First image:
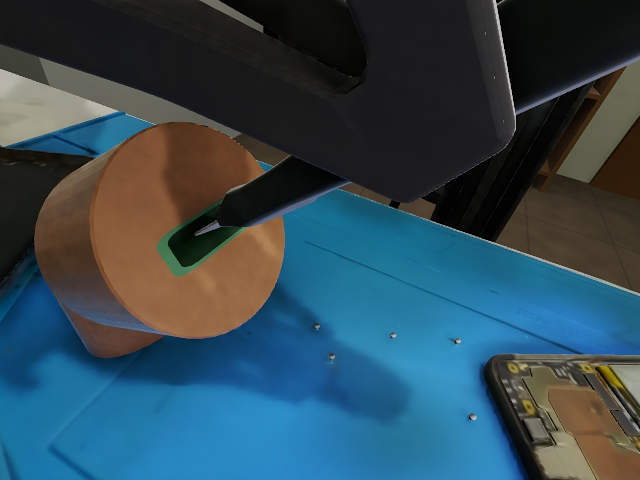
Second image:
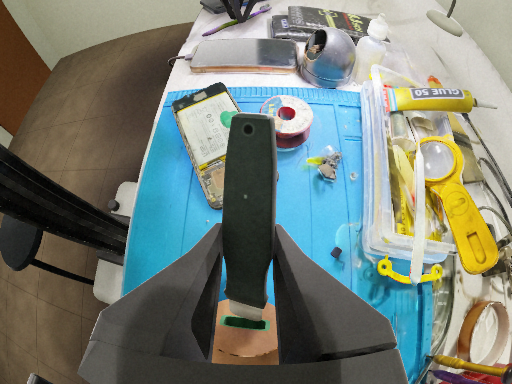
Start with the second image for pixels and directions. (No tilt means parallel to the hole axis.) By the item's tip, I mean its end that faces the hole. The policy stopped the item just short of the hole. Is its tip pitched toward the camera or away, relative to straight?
Its tip is pitched away from the camera.
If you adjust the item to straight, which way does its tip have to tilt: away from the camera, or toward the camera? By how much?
Toward the camera, 11.0 degrees
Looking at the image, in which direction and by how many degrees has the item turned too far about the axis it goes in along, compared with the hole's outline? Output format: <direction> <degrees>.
clockwise 12.7
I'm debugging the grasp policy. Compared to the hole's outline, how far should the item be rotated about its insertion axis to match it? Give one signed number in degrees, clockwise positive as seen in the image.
-12.7°
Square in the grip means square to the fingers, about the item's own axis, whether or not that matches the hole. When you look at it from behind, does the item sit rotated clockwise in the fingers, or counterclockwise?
clockwise
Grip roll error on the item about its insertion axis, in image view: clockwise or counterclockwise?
clockwise
